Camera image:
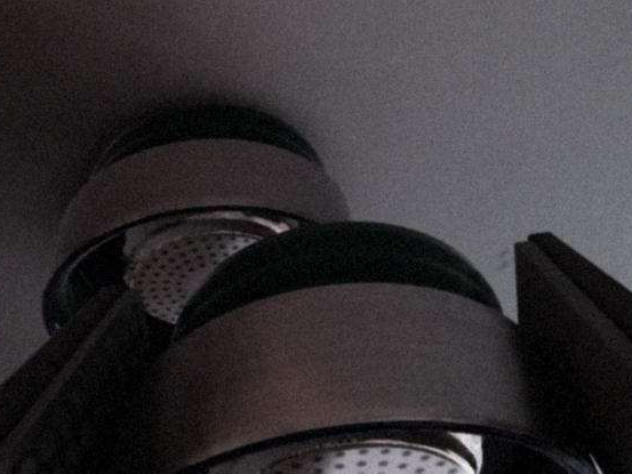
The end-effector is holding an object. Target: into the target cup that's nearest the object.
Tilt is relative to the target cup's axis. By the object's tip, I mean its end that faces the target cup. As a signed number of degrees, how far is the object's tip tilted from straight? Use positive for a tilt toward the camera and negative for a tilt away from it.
-10°
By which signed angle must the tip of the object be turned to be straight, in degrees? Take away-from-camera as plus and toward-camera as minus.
-10°
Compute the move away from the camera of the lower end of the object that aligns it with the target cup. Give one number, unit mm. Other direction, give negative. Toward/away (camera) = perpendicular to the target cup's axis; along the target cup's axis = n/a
13.2
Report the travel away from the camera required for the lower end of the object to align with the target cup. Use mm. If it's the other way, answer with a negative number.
13.2
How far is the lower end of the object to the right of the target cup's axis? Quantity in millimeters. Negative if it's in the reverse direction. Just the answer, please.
24.2
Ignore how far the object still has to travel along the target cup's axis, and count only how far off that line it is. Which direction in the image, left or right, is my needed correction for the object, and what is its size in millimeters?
Left, 24.2 mm
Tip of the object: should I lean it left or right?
Left.
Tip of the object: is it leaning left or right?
Right.
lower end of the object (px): [341, 340]
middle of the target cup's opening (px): [216, 311]
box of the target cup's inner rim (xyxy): [52, 212, 358, 383]
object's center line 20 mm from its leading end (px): [349, 445]
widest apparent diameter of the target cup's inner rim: 307 px
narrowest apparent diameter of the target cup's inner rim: 167 px
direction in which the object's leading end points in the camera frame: [-0.11, -0.53, 0.84]
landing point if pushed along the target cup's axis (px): [325, 259]
